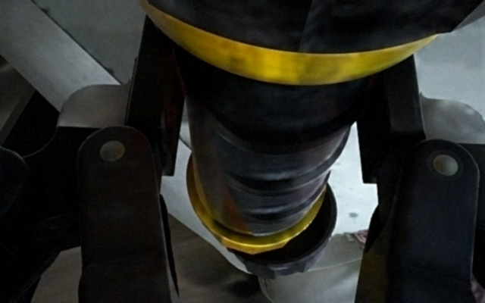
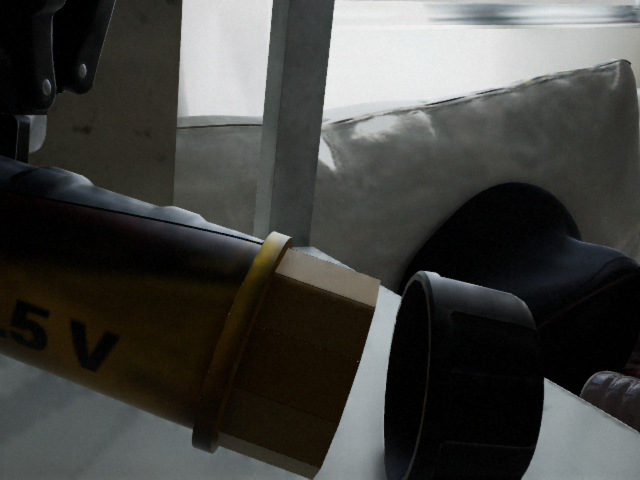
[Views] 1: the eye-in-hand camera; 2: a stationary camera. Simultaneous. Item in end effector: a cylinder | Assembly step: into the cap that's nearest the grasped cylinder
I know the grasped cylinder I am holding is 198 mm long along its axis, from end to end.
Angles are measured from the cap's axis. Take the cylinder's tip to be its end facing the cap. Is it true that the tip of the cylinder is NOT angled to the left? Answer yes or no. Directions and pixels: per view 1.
no
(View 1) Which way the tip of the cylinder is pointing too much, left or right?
It points too much to the left.
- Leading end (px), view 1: x=253, y=197
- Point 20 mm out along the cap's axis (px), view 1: x=274, y=185
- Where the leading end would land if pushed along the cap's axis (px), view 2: x=411, y=383
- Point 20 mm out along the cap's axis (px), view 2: x=321, y=365
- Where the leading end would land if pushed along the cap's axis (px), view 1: x=254, y=212
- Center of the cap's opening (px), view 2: x=403, y=377
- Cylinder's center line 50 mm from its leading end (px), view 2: x=139, y=301
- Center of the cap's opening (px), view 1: x=275, y=207
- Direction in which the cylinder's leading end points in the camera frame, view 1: [-0.03, 0.38, 0.92]
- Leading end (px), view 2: x=346, y=374
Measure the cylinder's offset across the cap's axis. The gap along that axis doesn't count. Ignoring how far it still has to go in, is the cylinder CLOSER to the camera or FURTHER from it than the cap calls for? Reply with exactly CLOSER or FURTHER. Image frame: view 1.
CLOSER
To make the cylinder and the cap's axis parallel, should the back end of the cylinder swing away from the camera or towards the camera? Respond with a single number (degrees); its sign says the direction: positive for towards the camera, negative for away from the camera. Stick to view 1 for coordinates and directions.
-10
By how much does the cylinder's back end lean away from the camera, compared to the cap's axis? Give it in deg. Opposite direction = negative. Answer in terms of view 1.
-10
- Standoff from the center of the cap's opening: 14.7 mm
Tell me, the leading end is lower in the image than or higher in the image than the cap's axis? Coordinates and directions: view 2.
Lower
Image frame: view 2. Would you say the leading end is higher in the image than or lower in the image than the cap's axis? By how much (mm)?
Lower, 1.2 mm
